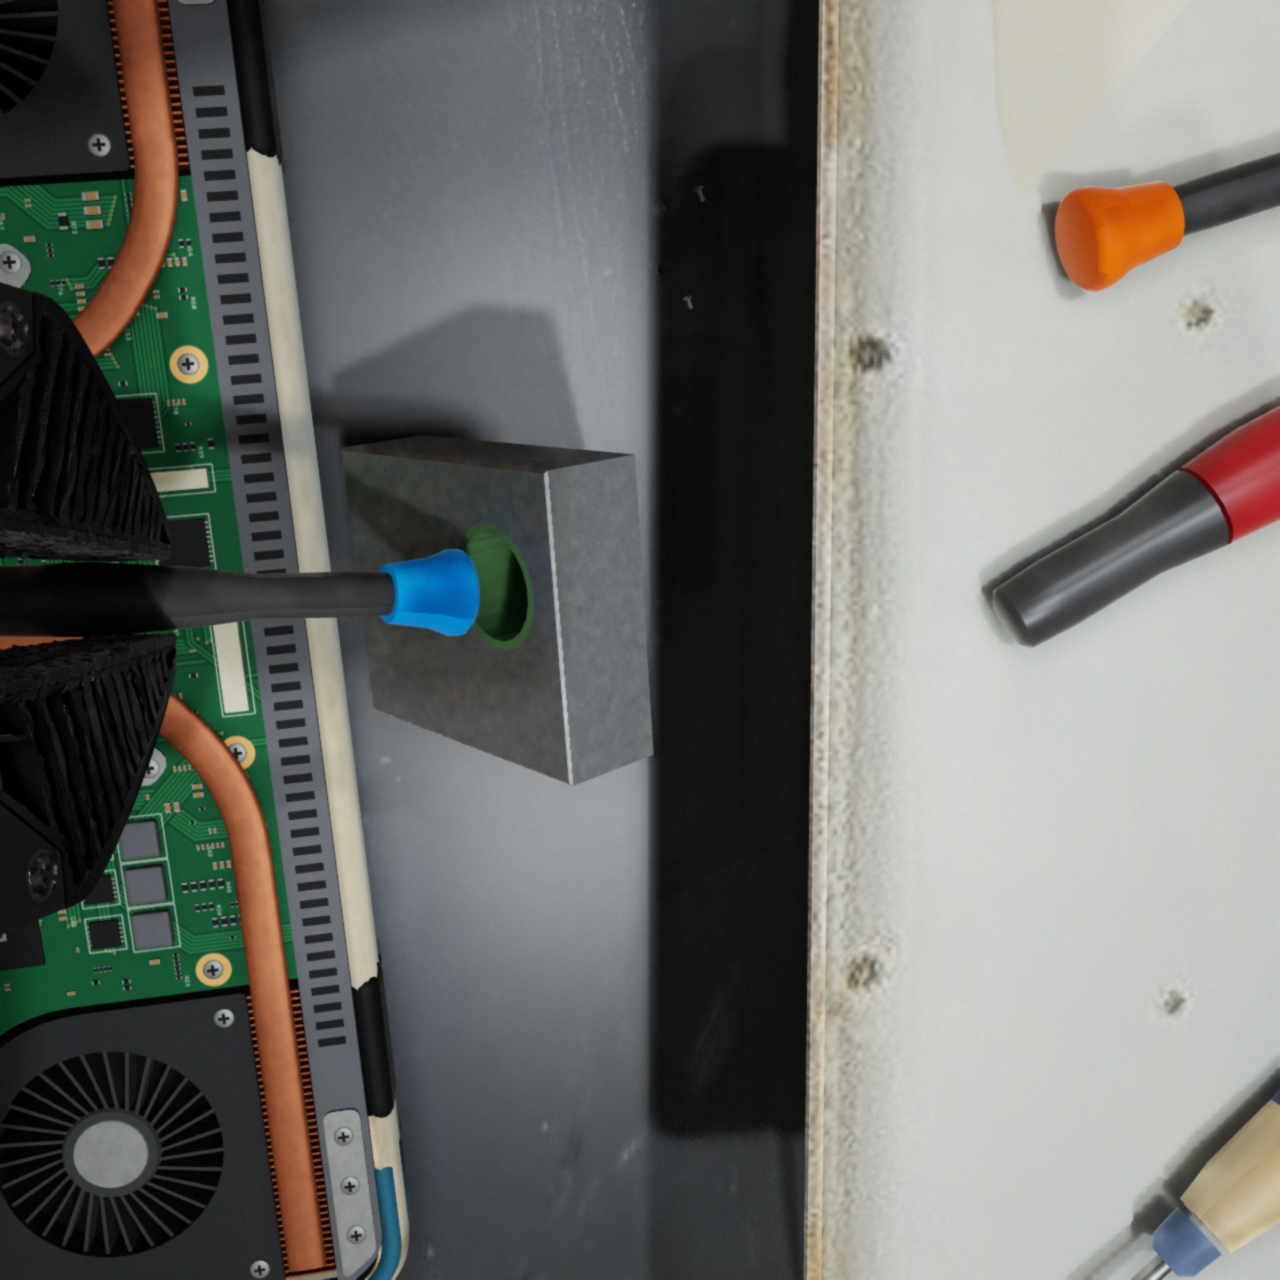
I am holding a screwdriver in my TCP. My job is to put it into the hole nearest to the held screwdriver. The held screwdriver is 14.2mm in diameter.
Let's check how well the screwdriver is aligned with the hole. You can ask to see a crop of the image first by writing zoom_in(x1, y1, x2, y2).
zoom_in(160, 420, 640, 900)
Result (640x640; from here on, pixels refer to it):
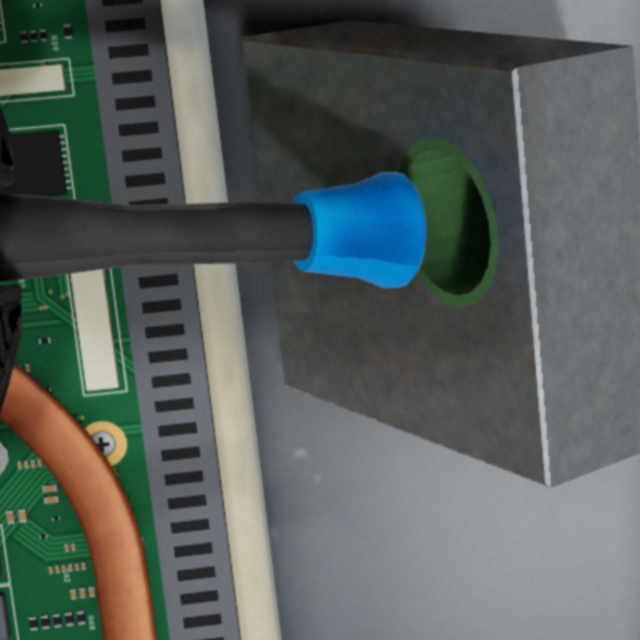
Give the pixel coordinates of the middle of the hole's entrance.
(444, 223)
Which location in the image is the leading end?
(405, 229)
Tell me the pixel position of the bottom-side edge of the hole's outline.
(463, 295)
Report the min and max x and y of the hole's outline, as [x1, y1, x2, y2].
[401, 149, 490, 295]
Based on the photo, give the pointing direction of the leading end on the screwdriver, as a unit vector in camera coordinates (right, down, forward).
[0.85, -0.04, 0.53]
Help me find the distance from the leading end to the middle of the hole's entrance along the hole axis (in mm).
4.9 mm
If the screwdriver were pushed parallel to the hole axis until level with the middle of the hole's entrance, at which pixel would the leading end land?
(437, 221)
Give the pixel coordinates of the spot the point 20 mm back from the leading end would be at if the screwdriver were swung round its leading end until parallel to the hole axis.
(265, 264)
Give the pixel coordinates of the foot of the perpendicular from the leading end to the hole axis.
(412, 231)
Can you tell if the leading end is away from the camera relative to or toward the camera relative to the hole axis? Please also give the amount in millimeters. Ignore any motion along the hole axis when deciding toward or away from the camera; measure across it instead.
away, 1.6 mm
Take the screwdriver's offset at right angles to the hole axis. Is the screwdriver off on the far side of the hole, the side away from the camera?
Yes
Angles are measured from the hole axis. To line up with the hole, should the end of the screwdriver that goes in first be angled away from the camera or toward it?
away
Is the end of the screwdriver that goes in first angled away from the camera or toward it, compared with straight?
toward
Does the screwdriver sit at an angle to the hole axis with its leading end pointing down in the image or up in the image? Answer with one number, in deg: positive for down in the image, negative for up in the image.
12
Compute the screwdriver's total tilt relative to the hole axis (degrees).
14 degrees
